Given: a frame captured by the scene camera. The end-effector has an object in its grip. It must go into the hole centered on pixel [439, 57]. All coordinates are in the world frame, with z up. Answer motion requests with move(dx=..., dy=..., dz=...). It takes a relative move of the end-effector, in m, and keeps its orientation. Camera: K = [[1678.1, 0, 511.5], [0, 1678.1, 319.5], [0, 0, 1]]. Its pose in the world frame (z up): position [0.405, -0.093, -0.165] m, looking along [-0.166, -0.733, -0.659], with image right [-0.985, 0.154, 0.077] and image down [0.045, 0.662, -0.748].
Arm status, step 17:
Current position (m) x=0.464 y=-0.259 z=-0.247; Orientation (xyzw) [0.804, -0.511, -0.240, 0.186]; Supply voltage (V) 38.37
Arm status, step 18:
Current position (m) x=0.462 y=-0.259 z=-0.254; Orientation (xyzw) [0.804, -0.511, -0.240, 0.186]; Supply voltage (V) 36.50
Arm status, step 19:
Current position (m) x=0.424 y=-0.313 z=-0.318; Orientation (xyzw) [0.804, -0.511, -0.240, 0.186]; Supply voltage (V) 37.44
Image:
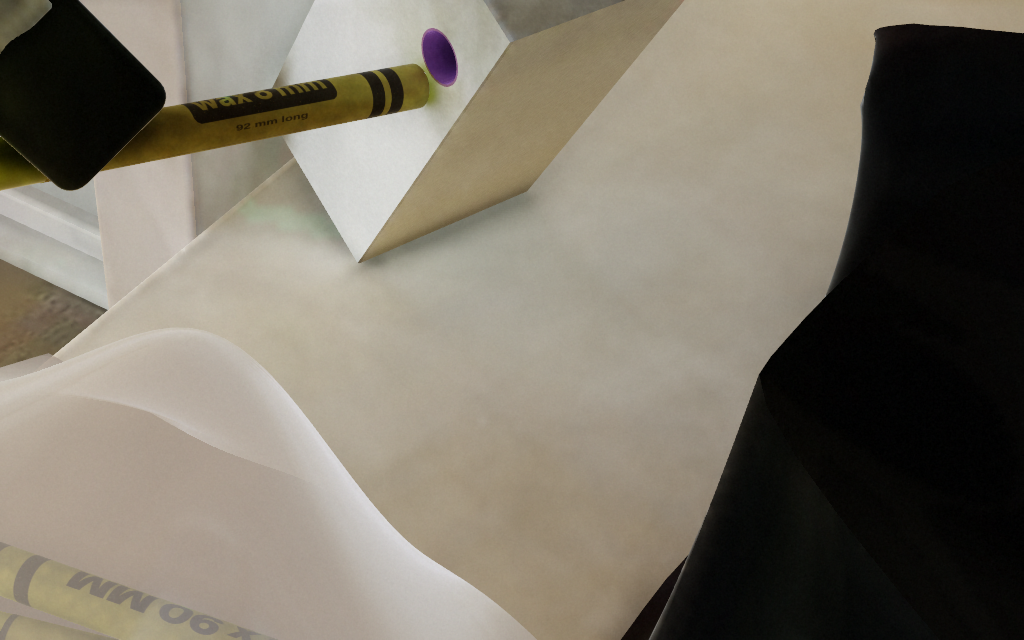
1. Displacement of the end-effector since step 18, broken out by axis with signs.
x=-0.038 y=-0.054 z=-0.064
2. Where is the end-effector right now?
x=0.424 y=-0.313 z=-0.318
